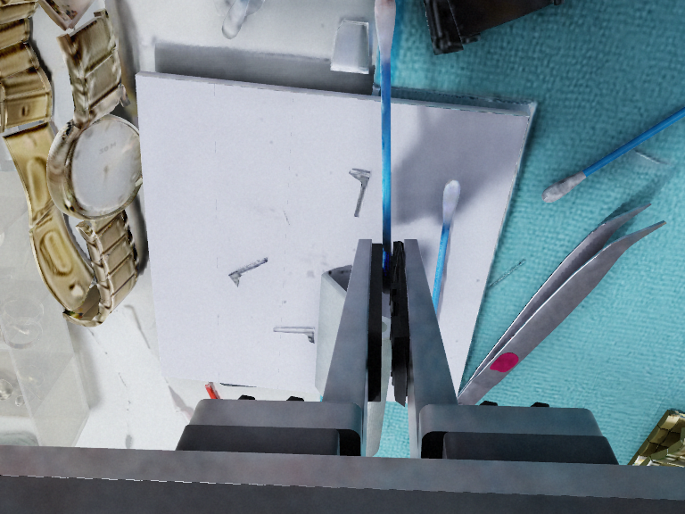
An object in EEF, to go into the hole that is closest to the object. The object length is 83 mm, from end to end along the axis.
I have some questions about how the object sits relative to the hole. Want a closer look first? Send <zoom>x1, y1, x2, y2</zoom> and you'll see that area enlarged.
<zoom>250, 180, 450, 380</zoom>
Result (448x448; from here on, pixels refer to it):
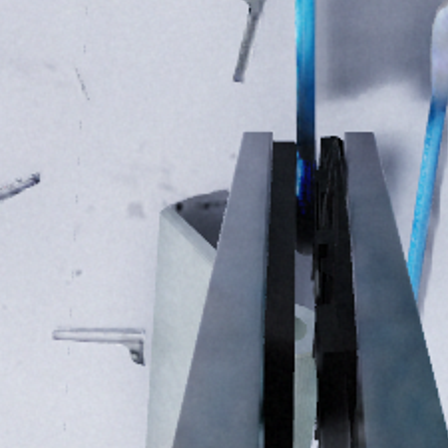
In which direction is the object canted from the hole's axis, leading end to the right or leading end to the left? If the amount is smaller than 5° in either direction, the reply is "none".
Right
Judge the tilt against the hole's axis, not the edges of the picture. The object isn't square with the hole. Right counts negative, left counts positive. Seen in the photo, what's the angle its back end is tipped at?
6°
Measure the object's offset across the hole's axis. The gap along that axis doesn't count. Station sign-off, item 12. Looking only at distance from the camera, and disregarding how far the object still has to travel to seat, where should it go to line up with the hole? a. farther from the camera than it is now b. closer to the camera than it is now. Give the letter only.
b
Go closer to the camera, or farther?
Closer.
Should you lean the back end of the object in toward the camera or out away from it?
toward
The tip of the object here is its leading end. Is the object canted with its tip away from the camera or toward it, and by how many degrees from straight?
Tip toward the camera, 2°
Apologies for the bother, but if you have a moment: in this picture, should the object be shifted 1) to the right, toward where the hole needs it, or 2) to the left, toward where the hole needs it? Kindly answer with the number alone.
2
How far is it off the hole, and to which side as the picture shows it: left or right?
1.8 mm to the right
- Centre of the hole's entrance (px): (284, 327)
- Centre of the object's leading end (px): (307, 253)
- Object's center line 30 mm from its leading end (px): (306, 43)
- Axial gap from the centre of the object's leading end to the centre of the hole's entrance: 0.0114 m
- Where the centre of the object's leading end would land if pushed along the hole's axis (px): (298, 322)
